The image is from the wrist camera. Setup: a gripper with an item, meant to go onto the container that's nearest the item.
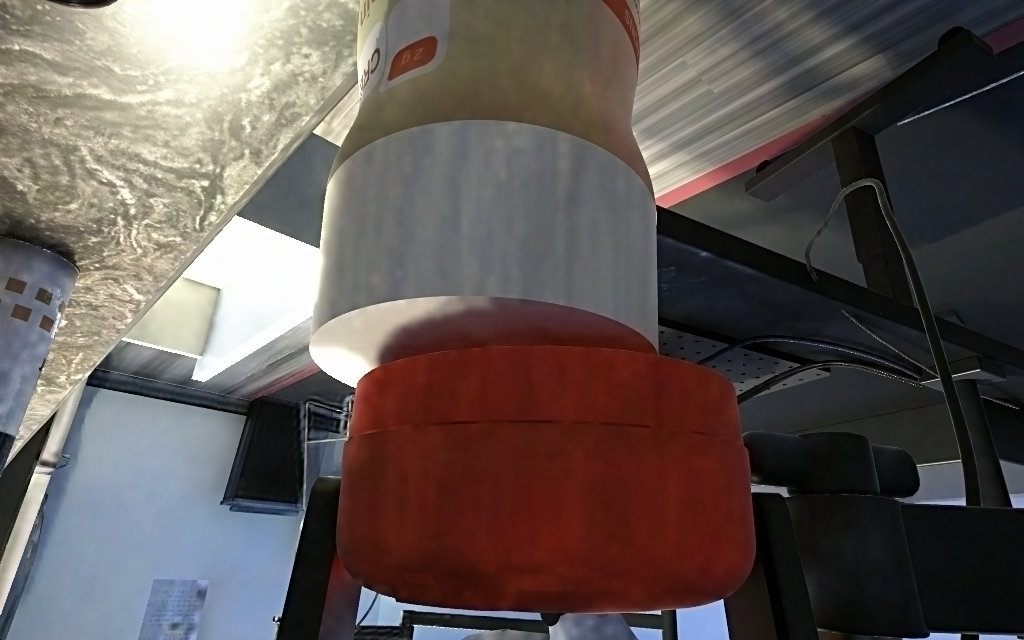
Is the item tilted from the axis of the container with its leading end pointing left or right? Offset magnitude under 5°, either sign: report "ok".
ok
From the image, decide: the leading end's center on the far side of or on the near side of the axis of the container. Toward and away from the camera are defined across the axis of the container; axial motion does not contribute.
far side
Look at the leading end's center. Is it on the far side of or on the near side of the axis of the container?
far side
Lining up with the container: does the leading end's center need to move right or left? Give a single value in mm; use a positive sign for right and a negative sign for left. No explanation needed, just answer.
-11.4
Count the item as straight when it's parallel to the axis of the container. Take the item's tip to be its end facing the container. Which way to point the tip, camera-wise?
Away from the camera.
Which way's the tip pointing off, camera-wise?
Toward the camera.
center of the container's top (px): (485, 371)
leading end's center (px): (542, 398)
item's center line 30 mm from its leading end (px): (541, 561)
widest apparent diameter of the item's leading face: 378 px
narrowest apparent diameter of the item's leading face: 83 px
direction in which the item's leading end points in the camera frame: [0.02, -0.94, 0.34]
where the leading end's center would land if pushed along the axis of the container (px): (542, 380)
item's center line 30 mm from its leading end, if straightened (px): (540, 562)
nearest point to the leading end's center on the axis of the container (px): (484, 389)
